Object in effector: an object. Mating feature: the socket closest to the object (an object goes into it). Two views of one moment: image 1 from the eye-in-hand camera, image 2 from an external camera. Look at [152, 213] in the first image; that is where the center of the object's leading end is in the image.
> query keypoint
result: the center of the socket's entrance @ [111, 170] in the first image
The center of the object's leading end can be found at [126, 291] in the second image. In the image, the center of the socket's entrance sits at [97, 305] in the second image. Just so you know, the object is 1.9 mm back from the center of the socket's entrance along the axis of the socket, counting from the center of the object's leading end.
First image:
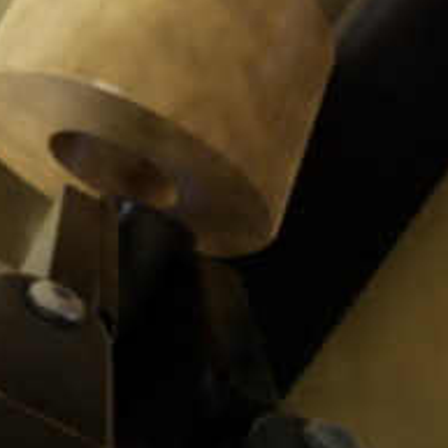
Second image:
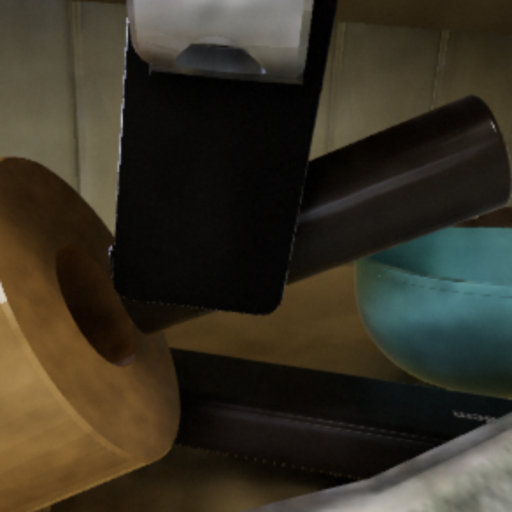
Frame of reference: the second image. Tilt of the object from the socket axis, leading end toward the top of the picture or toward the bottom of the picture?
Up
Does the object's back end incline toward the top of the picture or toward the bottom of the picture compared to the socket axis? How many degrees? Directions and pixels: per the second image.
Down, 6°
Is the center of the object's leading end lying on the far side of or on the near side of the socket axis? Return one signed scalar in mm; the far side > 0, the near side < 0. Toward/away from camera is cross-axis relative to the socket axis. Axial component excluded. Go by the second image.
7
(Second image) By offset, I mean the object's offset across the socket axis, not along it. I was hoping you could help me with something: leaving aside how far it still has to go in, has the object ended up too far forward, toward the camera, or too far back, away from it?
back
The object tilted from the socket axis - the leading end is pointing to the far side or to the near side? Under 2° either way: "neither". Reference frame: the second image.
Near side
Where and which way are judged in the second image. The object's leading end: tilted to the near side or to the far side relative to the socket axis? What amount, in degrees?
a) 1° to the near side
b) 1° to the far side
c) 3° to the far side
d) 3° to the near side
d
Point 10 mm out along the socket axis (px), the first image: [79, 240]
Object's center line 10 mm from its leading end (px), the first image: [121, 287]
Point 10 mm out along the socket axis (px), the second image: [161, 271]
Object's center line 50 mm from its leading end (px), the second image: [493, 148]
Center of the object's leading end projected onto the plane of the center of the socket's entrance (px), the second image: [115, 297]
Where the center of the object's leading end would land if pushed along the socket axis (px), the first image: [157, 200]
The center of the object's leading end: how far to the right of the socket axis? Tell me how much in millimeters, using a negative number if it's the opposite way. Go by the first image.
7
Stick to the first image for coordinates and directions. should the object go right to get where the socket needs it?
no
